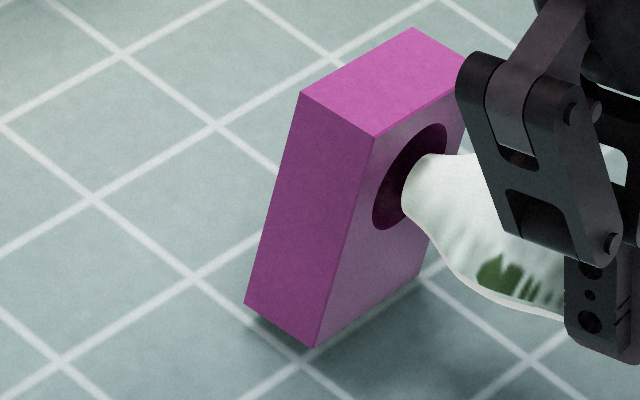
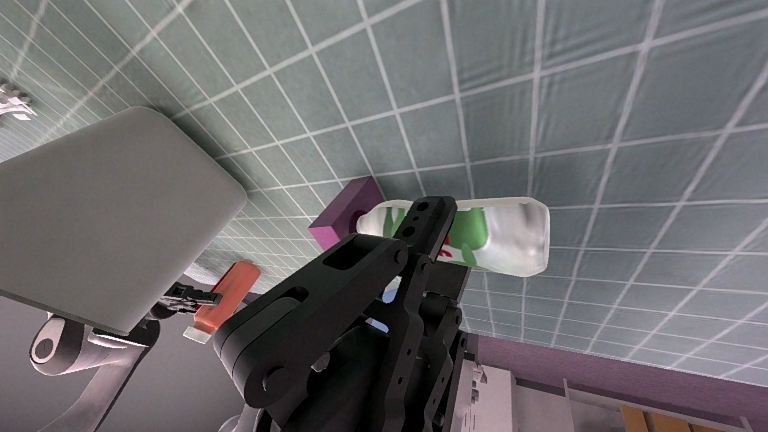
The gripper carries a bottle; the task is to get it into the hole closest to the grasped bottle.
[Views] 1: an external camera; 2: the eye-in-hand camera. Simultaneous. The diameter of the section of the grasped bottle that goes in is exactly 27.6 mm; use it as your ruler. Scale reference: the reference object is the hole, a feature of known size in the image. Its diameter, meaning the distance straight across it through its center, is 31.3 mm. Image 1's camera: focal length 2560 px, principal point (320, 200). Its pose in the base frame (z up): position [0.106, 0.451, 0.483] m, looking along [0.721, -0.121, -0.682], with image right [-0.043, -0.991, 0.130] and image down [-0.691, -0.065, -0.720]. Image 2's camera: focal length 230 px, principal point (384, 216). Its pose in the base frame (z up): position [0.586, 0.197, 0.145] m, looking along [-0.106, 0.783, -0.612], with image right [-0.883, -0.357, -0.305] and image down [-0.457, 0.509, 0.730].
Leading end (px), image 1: (417, 183)
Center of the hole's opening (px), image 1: (409, 176)
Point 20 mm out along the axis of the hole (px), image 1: (473, 216)
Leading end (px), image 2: (363, 225)
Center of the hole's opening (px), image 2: (361, 229)
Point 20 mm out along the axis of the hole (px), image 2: (383, 228)
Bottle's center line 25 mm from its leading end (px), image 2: (388, 227)
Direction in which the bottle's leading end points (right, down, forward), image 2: [-0.77, -0.02, 0.64]
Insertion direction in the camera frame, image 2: [-0.85, 0.09, 0.53]
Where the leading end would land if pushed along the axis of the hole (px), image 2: (361, 225)
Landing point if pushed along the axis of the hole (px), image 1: (412, 180)
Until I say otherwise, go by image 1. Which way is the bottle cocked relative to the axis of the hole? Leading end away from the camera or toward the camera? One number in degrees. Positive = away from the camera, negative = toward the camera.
6
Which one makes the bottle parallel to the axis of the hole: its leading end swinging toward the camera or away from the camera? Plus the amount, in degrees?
Toward, 6°
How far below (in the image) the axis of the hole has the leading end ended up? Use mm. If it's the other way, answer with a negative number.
0
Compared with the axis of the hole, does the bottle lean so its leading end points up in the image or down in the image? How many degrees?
Down, 8°
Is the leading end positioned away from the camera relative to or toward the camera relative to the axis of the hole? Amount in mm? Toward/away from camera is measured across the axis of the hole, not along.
Away, 3 mm
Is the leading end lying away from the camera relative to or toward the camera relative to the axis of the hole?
Away
